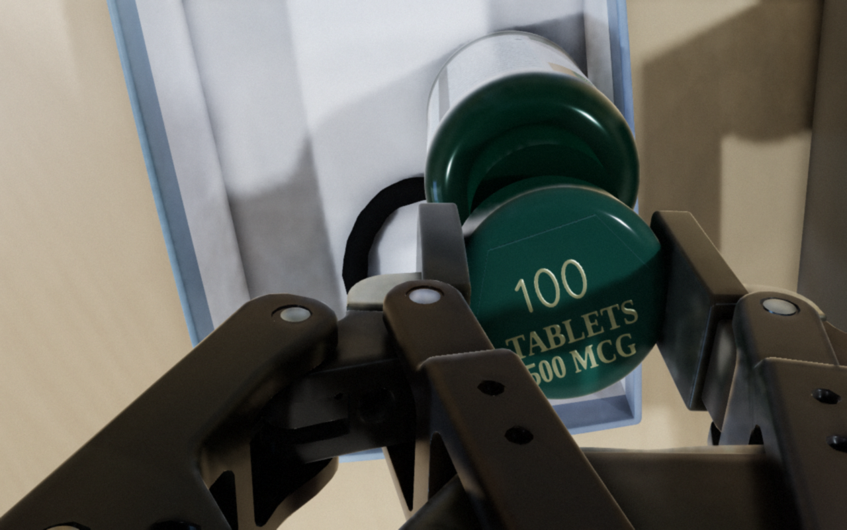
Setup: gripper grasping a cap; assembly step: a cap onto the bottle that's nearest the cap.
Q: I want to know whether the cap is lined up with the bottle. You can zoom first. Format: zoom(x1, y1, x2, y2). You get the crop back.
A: zoom(360, 110, 780, 530)
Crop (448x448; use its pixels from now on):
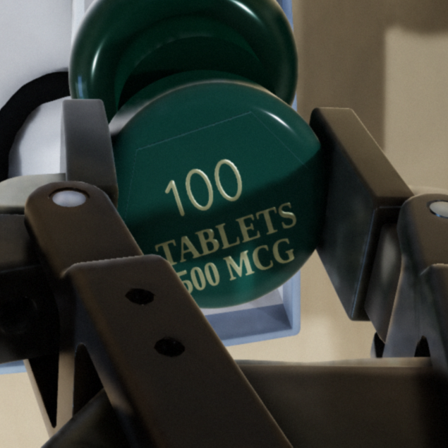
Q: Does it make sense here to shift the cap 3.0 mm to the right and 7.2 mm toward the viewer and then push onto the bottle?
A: No. Tilt the cap's rear end 4° to the left and 6° away from the viewer, pivoting on its leading end. Then make that move, and push it straight on.
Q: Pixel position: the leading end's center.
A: (200,174)
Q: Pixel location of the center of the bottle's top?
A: (197,114)
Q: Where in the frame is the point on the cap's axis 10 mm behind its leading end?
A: (208,189)
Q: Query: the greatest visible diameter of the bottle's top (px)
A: 162
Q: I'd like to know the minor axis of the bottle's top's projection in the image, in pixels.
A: 149
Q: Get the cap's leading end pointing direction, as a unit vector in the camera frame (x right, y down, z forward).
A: [-0.01, -0.25, 0.97]
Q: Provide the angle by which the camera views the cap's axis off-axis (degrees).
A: 17
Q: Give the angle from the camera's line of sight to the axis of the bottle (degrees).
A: 20
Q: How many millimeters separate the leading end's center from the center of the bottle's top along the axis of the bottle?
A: 11.9 mm
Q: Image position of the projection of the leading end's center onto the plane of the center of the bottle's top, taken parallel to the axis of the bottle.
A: (193,151)
